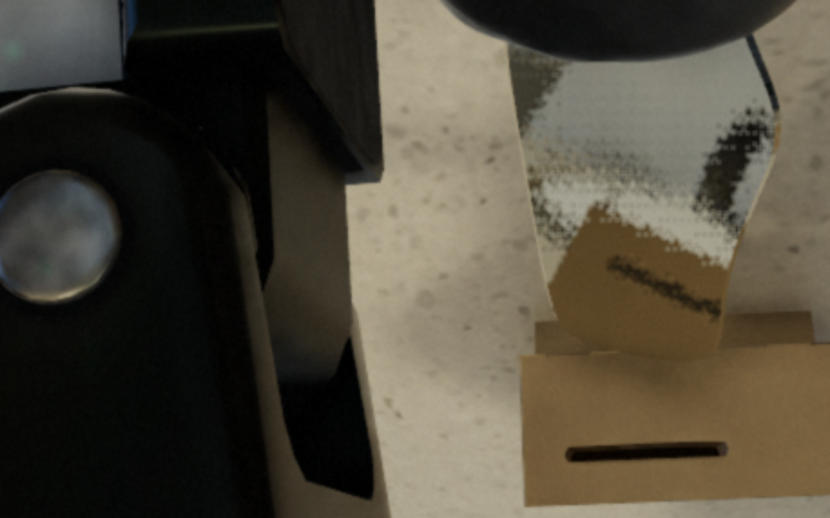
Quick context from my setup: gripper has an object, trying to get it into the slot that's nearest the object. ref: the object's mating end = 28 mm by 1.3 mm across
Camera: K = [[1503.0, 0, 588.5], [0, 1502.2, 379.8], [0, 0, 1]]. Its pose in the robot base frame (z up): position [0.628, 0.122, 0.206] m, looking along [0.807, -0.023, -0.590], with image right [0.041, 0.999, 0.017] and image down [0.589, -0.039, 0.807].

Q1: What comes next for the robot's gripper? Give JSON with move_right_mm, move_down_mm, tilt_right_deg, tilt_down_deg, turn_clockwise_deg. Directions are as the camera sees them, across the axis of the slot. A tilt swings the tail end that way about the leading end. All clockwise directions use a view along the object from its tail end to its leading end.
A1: {"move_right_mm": 1.6, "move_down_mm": 17.1, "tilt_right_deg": 2, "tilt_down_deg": 7, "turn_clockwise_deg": -14}
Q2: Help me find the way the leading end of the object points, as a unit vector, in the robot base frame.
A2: [0.91, 0.02, -0.41]
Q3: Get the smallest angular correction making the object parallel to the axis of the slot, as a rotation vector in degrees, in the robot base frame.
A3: [-1, 7, -1]
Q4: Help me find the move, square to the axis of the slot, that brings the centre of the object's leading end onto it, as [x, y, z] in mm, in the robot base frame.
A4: [9.0, 0.9, 14.6]
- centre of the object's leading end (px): (637, 353)
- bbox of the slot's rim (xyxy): [564, 441, 728, 462]
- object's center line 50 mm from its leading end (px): (630, 277)
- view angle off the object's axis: 12.8°
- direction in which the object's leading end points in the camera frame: [0.05, 0.20, 0.98]
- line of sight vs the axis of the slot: 1.9°
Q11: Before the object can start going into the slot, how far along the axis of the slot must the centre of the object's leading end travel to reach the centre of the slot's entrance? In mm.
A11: Can't tell exactly from nearly end-on: roughly 0 to 26 mm. A side view would help.
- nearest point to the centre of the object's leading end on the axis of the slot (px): (647, 450)
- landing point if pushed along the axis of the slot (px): (637, 356)
